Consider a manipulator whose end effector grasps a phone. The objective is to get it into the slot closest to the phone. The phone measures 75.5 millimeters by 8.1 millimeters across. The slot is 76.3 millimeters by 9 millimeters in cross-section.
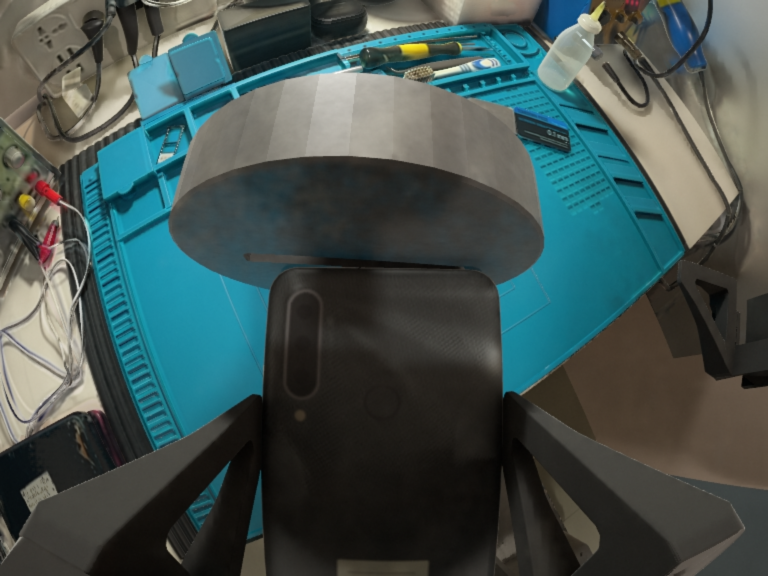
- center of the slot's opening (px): (354, 263)
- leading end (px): (384, 269)
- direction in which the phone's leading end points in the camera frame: [0.02, -0.96, 0.26]
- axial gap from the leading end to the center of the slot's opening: 2.6 mm
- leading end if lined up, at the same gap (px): (354, 270)
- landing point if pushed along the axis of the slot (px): (384, 261)

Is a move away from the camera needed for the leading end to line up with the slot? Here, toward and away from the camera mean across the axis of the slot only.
yes

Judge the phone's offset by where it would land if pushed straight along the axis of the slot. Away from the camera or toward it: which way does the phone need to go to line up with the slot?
away

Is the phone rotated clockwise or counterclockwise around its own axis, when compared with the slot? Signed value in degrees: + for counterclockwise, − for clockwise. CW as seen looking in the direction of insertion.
7

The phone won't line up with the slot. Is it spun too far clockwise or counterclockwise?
It's spun 7° too far counterclockwise.

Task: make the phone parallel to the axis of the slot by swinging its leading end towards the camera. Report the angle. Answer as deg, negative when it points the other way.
1

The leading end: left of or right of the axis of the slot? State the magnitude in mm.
right, 10.0 mm

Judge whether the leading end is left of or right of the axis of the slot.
right
